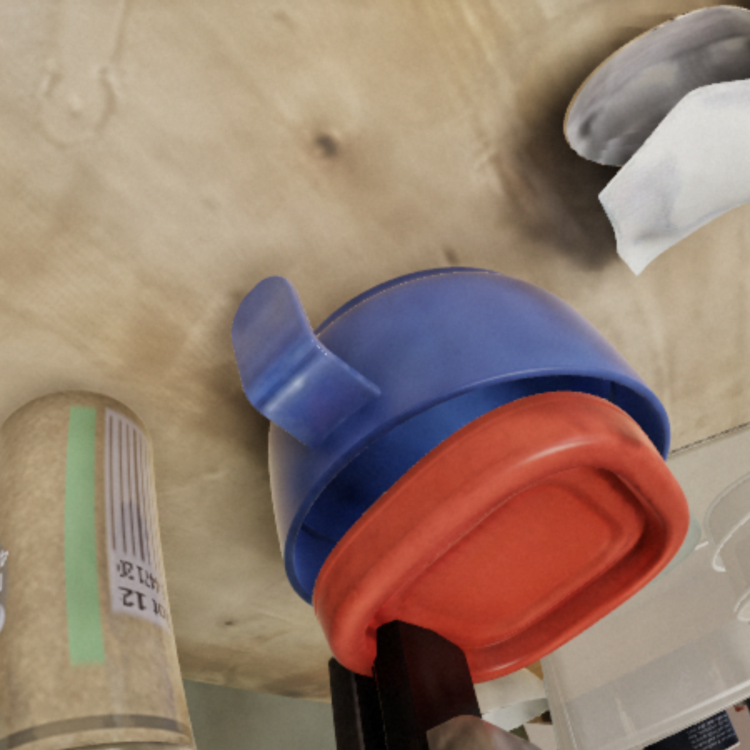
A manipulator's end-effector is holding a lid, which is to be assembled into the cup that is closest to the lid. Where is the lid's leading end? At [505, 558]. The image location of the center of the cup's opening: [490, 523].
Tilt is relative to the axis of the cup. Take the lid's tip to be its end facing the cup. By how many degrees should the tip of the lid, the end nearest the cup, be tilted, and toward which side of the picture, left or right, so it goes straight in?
4° to the right

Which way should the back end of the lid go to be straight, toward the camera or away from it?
Away from the camera, by 6°.

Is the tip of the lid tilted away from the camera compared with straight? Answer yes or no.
yes

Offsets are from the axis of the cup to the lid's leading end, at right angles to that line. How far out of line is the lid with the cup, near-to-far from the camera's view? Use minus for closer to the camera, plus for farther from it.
-31.2 mm

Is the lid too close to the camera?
Yes.
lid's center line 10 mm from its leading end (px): [527, 599]
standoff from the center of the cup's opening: 24.4 mm
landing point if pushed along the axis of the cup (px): [461, 462]
